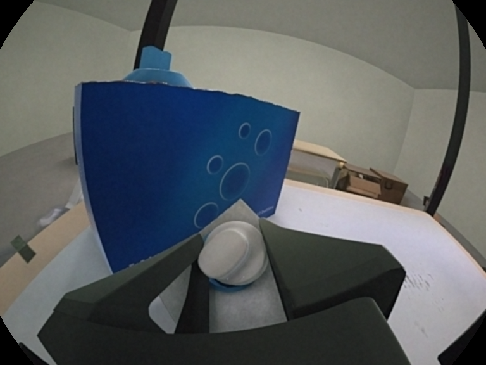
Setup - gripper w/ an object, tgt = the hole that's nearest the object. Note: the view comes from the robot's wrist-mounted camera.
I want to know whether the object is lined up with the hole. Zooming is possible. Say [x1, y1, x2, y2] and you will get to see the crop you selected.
[170, 160, 330, 320]
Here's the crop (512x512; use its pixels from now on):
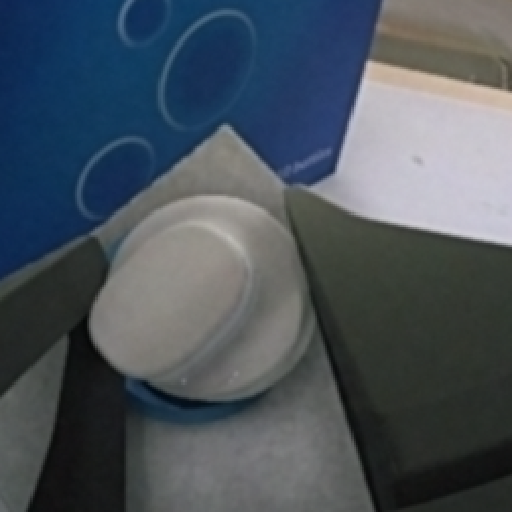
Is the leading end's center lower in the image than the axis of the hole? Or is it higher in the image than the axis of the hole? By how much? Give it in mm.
Higher, 0.6 mm
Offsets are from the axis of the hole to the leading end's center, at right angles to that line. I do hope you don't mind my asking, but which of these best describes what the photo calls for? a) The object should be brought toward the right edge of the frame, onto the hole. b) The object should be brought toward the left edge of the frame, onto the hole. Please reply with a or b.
b
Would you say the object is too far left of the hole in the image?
No
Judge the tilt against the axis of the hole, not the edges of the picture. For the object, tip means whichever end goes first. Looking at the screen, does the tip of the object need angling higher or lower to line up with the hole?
Lower
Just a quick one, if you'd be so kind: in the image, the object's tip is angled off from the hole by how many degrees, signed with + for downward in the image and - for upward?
-1.6°
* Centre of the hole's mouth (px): (186, 312)
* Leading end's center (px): (220, 307)
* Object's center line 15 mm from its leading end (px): (199, 291)
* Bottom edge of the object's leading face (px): (220, 400)
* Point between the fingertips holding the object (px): (199, 244)
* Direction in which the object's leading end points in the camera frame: [0.19, 0.52, 0.83]
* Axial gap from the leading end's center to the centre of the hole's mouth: 1.2 mm
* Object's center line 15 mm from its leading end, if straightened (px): (199, 288)
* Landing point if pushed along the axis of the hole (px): (222, 308)
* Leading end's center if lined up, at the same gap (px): (184, 311)
